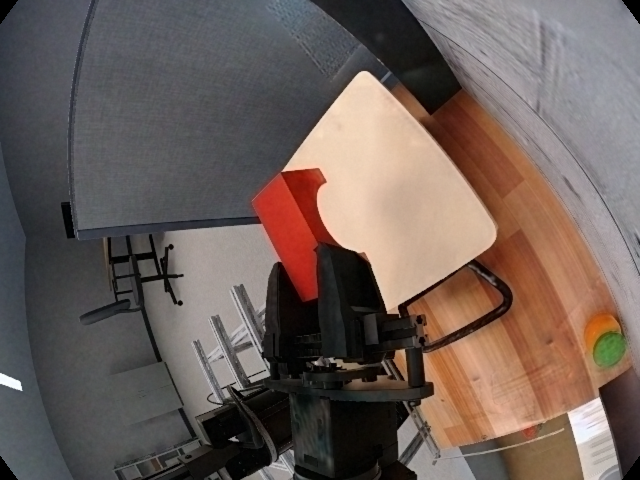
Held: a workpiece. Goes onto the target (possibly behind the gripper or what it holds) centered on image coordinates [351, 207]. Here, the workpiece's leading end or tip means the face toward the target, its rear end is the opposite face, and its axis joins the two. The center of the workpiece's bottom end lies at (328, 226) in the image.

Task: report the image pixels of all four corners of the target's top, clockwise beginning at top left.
(363, 66), (507, 243), (335, 338), (262, 191)

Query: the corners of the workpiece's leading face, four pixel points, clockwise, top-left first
(289, 192), (319, 167), (373, 266), (335, 281)

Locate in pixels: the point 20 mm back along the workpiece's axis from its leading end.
(305, 236)

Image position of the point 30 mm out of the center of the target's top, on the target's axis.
(323, 207)

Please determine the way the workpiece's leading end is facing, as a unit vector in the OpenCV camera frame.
[0.60, -0.27, 0.75]

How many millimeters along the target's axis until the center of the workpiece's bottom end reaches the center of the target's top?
44.5 mm

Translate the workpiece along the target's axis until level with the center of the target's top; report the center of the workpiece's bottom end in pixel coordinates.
(369, 223)

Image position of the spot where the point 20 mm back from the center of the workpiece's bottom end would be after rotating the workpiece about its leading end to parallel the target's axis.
(302, 229)

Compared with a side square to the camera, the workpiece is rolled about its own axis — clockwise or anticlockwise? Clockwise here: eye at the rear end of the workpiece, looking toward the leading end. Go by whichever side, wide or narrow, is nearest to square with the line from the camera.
Anticlockwise

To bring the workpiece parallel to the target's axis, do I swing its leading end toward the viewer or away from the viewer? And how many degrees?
4 degrees toward

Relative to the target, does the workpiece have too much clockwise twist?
Yes.

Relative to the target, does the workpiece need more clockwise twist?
No.

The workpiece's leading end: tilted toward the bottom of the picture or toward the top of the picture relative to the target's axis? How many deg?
10 degrees up

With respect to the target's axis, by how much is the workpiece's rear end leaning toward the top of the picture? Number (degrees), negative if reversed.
-10

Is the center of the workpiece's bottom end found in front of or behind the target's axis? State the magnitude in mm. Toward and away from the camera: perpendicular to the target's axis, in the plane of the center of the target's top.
15.3 mm in front
